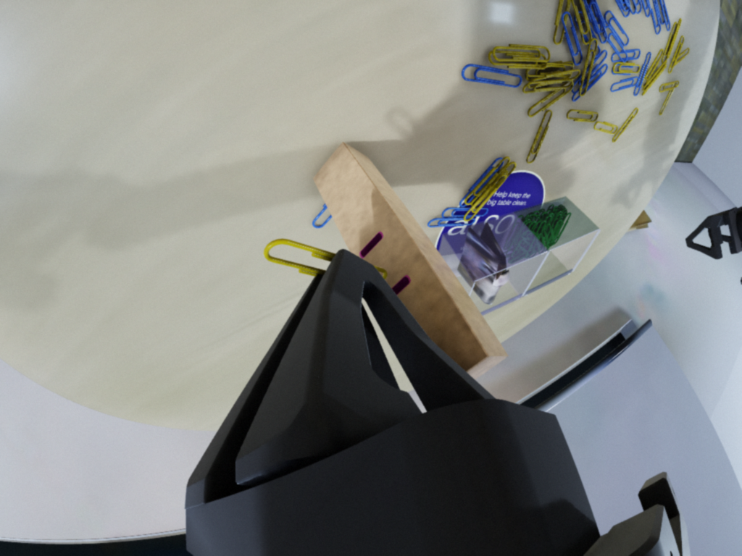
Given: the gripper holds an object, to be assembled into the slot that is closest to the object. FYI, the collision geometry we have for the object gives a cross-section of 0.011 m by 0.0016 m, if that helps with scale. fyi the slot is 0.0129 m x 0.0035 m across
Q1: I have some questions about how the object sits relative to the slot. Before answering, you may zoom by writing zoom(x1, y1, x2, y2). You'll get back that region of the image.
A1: zoom(290, 210, 440, 360)
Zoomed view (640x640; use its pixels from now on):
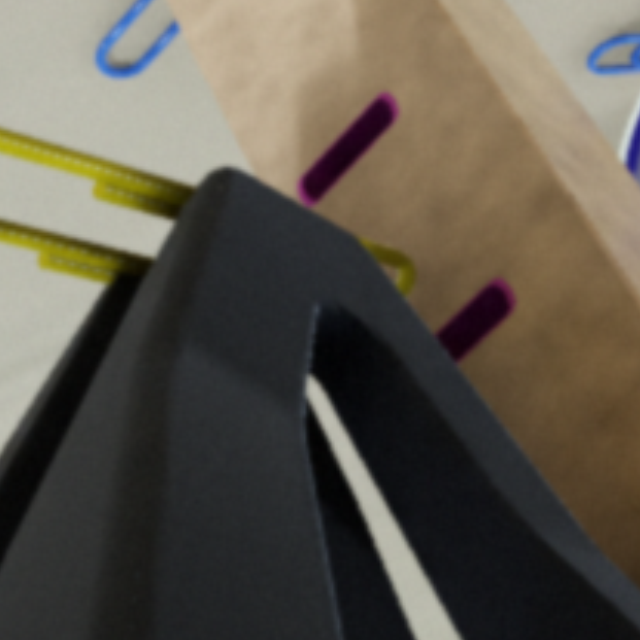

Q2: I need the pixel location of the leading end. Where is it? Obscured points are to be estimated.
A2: x=397, y=302

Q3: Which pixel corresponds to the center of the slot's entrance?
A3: x=455, y=340

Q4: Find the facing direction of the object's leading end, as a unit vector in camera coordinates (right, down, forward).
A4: [0.67, 0.18, 0.72]

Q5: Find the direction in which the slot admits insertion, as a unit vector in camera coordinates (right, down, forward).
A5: [0.66, 0.19, 0.73]

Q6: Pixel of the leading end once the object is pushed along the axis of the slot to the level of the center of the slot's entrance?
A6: x=431, y=312

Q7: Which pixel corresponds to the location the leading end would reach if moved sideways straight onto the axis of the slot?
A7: x=420, y=330

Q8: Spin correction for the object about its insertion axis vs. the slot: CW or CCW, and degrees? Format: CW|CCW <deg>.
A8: CCW 4

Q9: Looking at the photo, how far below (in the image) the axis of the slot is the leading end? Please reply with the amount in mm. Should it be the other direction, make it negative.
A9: -2

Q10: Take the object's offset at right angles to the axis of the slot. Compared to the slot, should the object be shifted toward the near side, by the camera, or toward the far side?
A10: Toward the near side, 3 mm.

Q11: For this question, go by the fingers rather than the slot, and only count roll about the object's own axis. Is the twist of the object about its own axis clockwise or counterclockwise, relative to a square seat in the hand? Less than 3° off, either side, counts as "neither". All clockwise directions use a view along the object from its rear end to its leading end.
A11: neither

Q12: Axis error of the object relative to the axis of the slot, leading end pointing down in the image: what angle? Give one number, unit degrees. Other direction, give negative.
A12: -1
